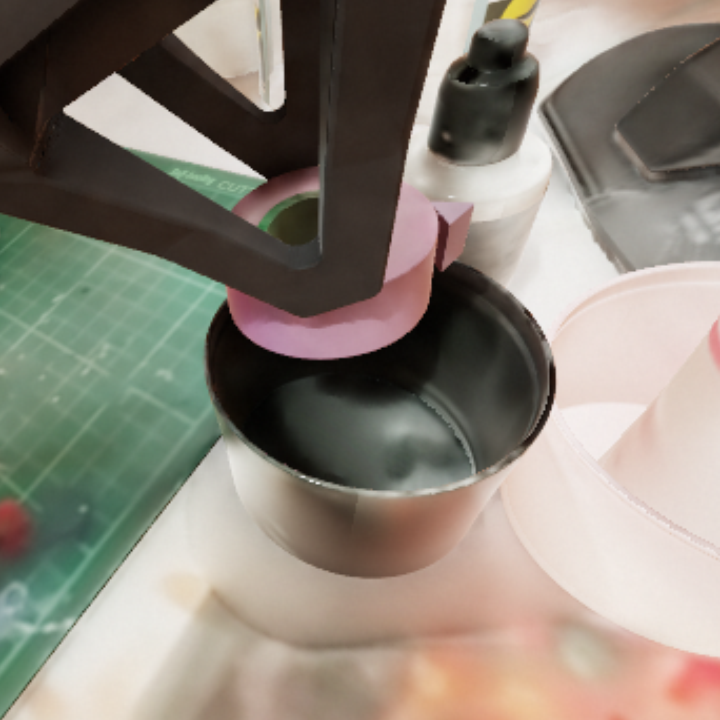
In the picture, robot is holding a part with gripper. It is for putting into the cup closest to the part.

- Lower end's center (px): (321, 288)
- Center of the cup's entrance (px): (360, 348)
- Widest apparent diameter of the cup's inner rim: 342 px
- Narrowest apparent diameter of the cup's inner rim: 243 px
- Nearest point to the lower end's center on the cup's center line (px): (361, 343)
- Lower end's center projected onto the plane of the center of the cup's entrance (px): (321, 292)
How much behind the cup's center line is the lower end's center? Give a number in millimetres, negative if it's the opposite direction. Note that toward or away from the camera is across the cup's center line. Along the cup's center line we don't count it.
15
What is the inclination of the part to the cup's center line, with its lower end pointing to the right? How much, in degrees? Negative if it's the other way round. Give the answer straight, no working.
2
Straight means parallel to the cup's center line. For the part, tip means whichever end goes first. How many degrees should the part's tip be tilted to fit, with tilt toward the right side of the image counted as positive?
-2°
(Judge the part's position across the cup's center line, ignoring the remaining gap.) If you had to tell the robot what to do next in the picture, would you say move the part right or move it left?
I'd say move it right.
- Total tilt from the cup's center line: 2°
